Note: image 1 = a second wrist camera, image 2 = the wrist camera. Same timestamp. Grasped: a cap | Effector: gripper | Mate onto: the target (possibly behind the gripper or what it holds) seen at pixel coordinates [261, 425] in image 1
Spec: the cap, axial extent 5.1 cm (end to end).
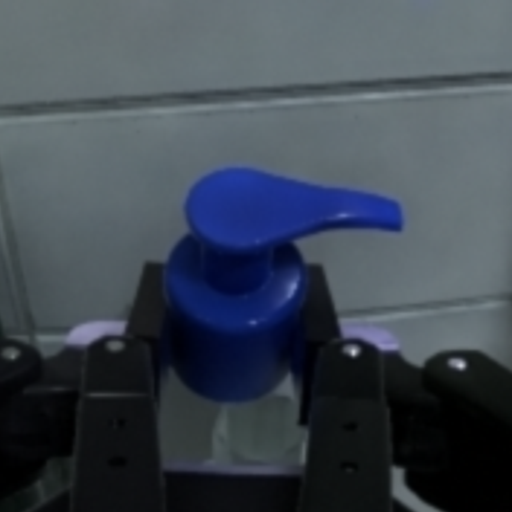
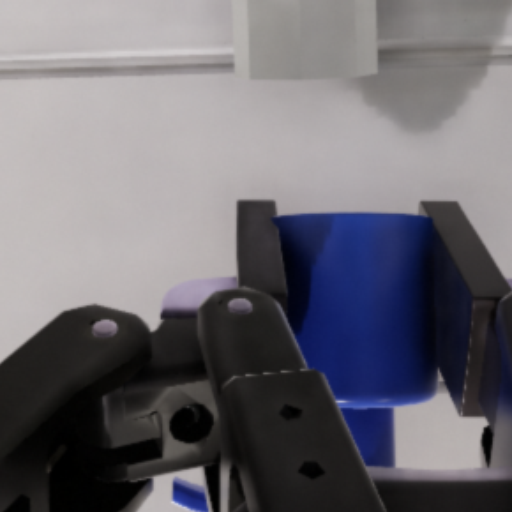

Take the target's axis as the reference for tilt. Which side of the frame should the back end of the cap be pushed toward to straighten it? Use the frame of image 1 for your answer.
Left
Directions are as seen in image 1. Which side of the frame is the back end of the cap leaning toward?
Right
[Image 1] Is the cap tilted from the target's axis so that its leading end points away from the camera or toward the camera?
away
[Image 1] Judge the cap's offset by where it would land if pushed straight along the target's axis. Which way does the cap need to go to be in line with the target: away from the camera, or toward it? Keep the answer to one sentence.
It needs to go toward the camera.
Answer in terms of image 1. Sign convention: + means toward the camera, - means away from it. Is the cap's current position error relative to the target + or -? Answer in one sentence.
The error is -.
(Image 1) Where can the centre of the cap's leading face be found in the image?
x=231, y=347
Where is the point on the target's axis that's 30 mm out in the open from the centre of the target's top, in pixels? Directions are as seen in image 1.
x=263, y=340
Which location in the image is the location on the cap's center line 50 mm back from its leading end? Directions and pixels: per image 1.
x=238, y=208
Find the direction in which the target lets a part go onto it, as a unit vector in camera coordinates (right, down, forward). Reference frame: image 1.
[0.09, 0.90, 0.42]
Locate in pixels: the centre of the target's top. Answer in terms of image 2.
x=305, y=75
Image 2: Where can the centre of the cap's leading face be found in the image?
x=349, y=218
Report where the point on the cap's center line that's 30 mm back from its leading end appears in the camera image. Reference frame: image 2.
x=352, y=390
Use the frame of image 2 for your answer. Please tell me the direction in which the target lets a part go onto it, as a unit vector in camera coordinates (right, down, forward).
[-0.03, -1.00, -0.09]
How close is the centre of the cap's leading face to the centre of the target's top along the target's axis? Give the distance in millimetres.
26.4 mm
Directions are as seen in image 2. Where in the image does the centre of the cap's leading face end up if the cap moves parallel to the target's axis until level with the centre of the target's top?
x=345, y=73
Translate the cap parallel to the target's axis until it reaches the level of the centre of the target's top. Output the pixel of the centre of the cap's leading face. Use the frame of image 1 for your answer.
x=232, y=420
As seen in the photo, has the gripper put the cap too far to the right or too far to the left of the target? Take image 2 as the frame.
It has put it too far to the right.
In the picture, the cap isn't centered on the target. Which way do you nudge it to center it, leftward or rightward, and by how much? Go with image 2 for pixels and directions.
Leftward, 7.2 mm
